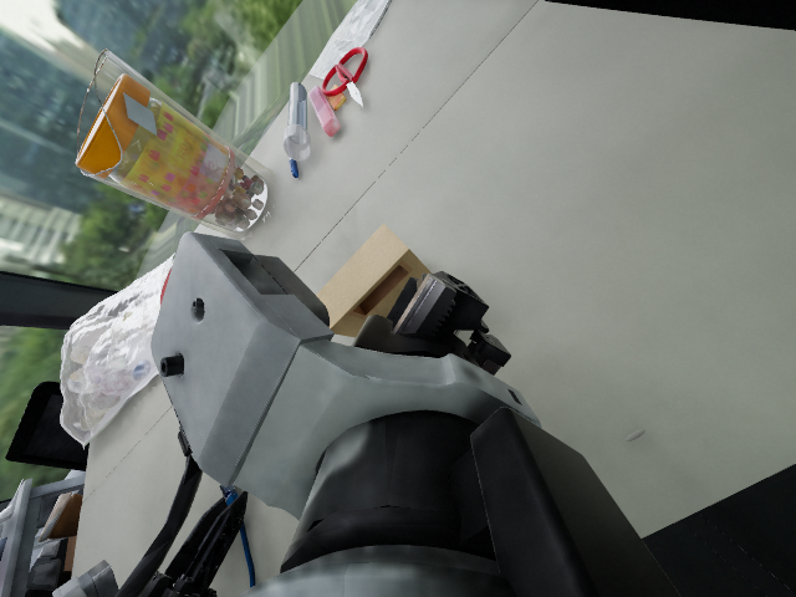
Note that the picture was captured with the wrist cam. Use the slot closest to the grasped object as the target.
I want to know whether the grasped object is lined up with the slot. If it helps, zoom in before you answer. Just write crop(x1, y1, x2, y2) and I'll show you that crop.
crop(300, 180, 490, 370)
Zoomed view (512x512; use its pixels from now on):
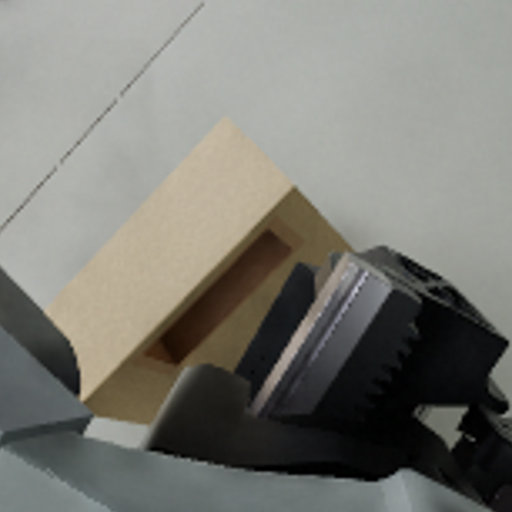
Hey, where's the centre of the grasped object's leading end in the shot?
(261, 352)
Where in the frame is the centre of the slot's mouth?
(219, 301)
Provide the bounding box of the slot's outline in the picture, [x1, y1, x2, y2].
[142, 228, 293, 366]
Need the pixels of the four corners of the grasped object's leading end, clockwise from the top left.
(296, 261), (327, 267), (232, 427), (195, 437)
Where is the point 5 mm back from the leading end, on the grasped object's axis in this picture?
(274, 362)
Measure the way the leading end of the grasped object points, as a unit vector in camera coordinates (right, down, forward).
[-0.71, -0.56, 0.42]
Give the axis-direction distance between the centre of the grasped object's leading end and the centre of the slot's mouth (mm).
33.2
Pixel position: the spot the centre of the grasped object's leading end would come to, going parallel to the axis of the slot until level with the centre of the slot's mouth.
(201, 273)
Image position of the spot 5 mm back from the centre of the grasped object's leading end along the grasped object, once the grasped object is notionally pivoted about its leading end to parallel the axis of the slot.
(271, 365)
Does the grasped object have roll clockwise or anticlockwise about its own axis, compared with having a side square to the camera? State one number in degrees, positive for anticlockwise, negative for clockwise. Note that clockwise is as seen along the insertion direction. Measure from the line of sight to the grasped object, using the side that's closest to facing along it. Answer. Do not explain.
21
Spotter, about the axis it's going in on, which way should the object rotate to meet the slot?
Clockwise
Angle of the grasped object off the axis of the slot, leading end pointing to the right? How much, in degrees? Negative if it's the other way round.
-12
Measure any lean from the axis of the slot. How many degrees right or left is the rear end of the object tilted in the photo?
12° right.
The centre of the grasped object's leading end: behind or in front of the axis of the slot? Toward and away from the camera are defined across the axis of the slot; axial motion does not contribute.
in front
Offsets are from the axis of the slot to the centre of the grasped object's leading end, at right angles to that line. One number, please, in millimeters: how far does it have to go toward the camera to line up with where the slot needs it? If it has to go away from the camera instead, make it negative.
-18.0 mm
